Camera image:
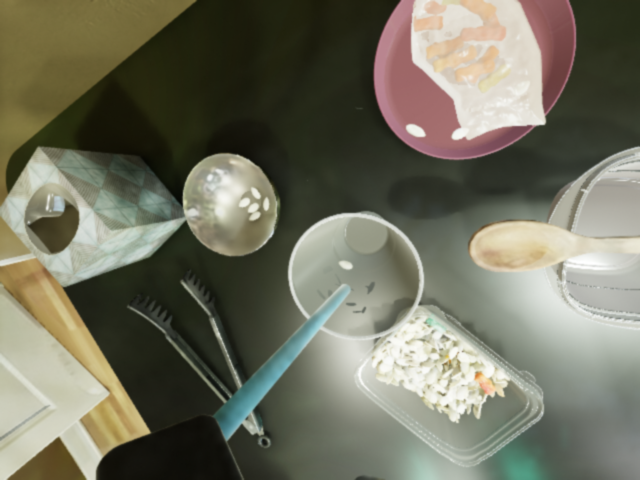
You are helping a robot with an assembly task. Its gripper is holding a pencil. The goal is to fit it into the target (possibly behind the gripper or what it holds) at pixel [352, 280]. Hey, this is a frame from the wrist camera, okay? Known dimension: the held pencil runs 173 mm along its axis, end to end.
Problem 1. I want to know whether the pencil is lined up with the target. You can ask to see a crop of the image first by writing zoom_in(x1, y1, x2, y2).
zoom_in(260, 130, 510, 380)
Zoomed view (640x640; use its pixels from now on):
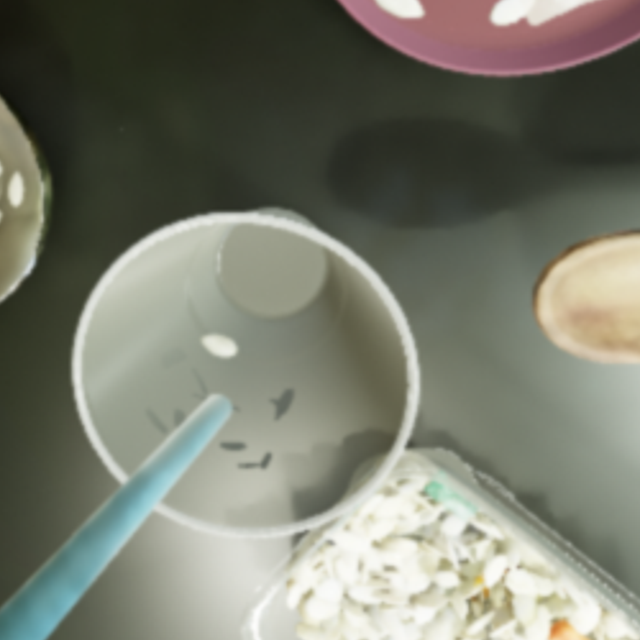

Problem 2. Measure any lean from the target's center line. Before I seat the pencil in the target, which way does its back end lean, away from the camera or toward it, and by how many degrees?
Toward the camera, by 2 degrees.

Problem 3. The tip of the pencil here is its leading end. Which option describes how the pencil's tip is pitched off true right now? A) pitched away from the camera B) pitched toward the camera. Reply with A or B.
A

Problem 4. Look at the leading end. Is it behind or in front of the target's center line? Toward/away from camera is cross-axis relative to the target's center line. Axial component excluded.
in front

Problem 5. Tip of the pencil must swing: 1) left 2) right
1

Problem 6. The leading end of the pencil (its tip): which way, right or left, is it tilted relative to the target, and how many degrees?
Right, 9°

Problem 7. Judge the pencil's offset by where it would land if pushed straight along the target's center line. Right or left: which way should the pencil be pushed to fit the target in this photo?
It should be pushed to the right.

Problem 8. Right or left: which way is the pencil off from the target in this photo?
It's off to the left.

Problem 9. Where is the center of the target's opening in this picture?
(236, 384)

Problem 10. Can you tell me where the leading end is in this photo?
(219, 406)

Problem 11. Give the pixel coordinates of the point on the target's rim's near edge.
(285, 227)

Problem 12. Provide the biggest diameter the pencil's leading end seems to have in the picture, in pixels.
28

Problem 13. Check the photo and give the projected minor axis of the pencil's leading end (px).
25

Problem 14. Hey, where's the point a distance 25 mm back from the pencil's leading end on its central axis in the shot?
(187, 442)

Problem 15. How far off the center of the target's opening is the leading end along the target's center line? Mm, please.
30 mm

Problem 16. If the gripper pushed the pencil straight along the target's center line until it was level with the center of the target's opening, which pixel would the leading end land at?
(232, 365)
